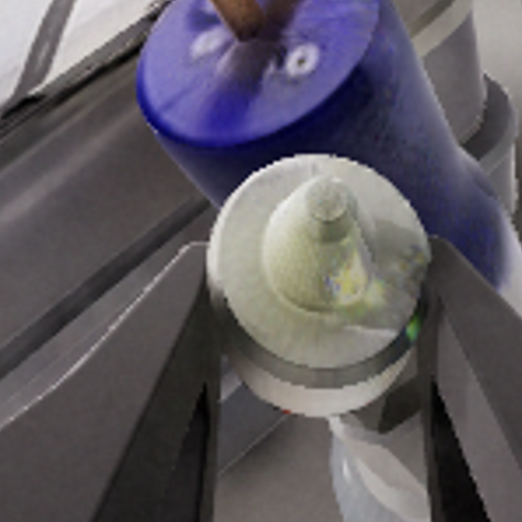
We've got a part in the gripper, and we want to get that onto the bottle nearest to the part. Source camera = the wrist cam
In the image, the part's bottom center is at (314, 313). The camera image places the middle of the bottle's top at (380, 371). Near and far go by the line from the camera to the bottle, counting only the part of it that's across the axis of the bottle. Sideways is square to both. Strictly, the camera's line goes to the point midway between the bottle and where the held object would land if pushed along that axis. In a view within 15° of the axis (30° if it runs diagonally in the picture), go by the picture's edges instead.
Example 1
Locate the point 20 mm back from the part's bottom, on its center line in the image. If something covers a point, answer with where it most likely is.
(315, 261)
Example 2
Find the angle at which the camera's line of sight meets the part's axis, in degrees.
14
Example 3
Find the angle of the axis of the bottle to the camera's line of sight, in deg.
31
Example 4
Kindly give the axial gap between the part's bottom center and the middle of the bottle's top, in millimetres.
16.0
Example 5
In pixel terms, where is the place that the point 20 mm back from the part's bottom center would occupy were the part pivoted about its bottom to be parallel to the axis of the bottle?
(237, 225)
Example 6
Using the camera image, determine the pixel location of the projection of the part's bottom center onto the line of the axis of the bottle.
(331, 313)
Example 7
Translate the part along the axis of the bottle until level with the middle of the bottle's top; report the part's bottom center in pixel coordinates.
(364, 370)
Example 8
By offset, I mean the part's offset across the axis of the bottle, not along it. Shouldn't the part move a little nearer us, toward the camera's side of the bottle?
Yes
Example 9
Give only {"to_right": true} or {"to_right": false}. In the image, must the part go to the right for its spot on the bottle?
{"to_right": true}
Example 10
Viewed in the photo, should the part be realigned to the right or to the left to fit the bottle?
Right
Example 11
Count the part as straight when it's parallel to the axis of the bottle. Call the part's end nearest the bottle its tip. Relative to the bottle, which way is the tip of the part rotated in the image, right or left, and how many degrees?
Left, 10 degrees
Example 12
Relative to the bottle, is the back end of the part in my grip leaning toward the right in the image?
Yes
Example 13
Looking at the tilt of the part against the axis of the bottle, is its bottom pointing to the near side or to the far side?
Far side
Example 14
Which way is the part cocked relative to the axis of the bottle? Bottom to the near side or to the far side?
Far side
